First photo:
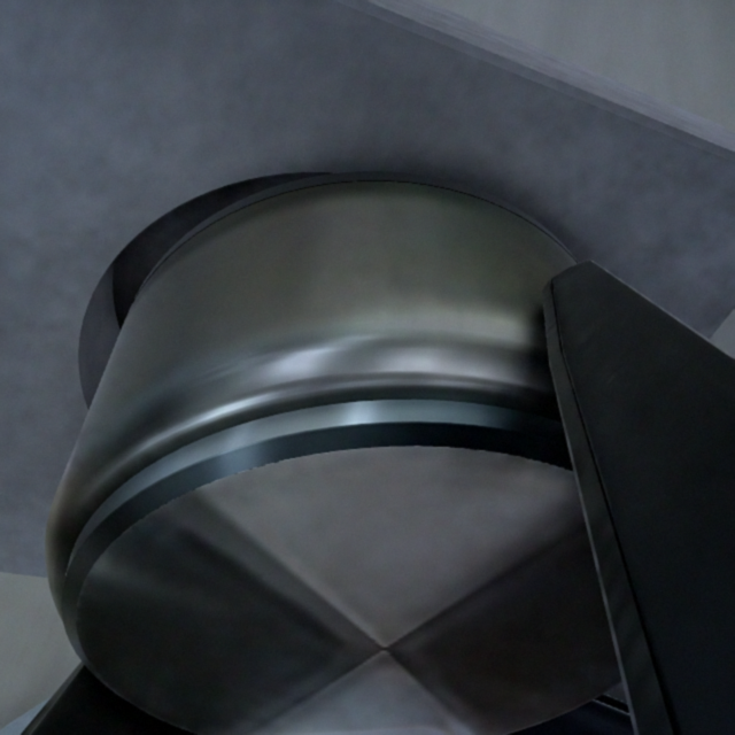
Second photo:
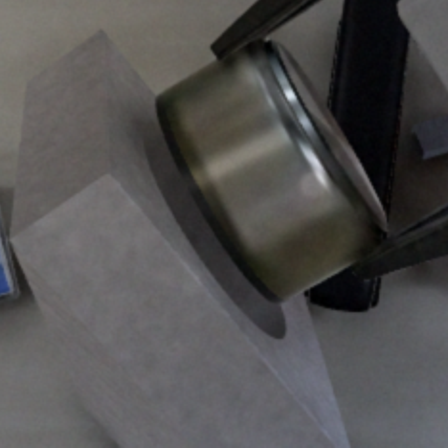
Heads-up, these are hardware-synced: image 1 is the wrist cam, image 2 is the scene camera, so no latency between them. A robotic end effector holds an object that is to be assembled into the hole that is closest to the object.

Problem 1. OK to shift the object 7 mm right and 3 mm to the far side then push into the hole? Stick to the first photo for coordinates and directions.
No. That move goes the wrong way. Tilt the object's back end 2 degrees right and 3 degrees to the near side, pivoting on its leading end. Move the object 7 mm left and 3 mm to the far side. Then push it straight in.
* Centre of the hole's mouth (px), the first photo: [317, 391]
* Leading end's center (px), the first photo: [366, 397]
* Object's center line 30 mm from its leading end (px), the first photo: [379, 578]
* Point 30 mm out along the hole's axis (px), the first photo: [324, 547]
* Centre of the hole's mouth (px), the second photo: [215, 232]
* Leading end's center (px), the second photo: [220, 197]
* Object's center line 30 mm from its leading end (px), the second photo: [308, 146]
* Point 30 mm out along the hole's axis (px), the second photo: [301, 175]
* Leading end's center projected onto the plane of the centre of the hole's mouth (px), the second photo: [202, 209]
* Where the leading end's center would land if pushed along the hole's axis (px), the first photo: [362, 371]
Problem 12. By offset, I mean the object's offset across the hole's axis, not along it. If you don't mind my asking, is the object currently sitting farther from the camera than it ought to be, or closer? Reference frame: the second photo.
farther
